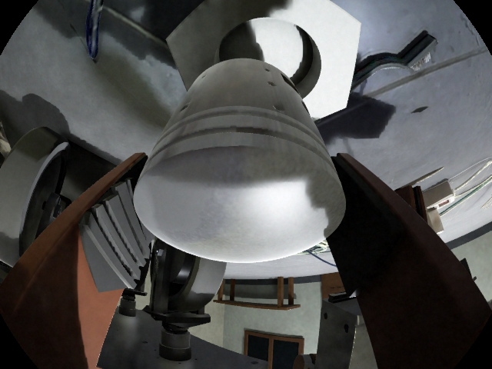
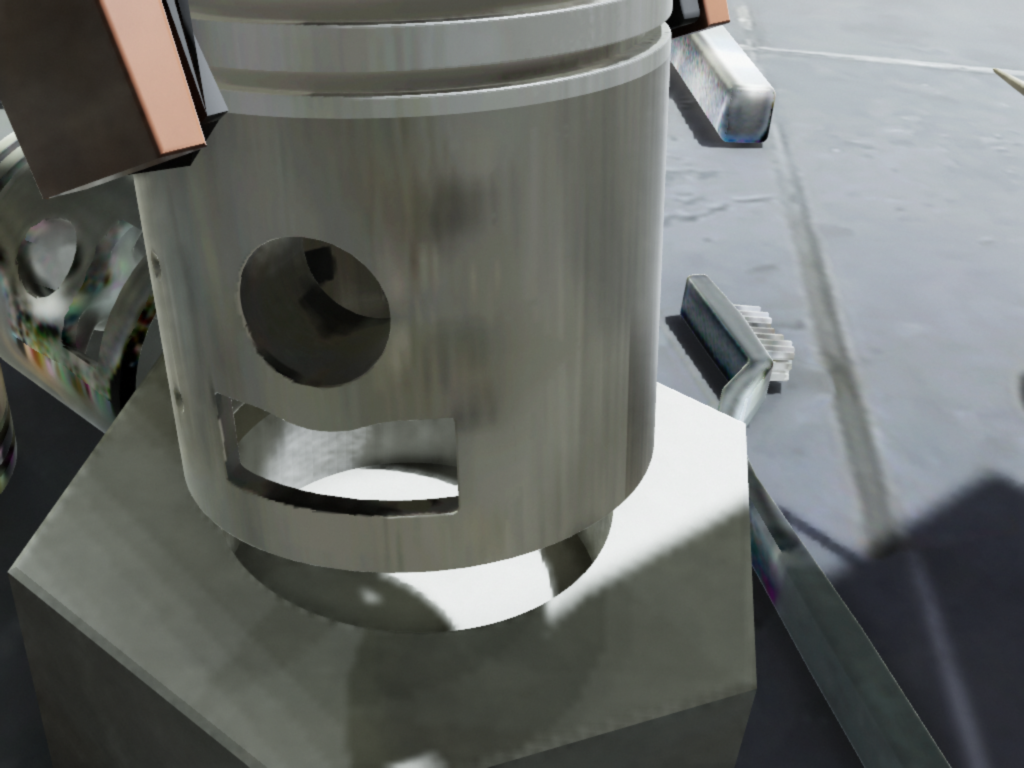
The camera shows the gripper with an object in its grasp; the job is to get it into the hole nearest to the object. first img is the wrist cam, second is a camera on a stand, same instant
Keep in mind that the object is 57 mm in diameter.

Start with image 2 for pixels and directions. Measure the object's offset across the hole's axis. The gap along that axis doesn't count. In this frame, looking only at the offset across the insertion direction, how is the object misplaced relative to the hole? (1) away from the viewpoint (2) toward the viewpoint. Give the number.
2

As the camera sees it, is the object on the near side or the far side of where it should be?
the near side

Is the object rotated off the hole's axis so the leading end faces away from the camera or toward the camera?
Toward

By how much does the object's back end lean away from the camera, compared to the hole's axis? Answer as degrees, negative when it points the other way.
8

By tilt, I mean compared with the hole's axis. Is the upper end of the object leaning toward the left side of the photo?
Yes

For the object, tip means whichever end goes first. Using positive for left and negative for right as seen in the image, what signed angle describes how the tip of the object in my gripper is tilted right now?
-5°
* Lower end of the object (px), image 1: [243, 115]
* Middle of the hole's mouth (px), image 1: [268, 68]
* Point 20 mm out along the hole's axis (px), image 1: [270, 86]
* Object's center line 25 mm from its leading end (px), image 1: [241, 146]
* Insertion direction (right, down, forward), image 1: [0.03, -0.86, 0.51]
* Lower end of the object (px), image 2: [421, 435]
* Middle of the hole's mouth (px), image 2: [418, 486]
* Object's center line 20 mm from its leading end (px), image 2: [412, 285]
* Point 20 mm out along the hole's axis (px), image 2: [422, 375]
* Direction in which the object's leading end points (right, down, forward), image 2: [0.02, 0.89, 0.46]
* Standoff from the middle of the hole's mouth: 24.2 mm
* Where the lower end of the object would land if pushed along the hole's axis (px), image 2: [416, 577]
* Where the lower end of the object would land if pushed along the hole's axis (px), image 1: [245, 89]
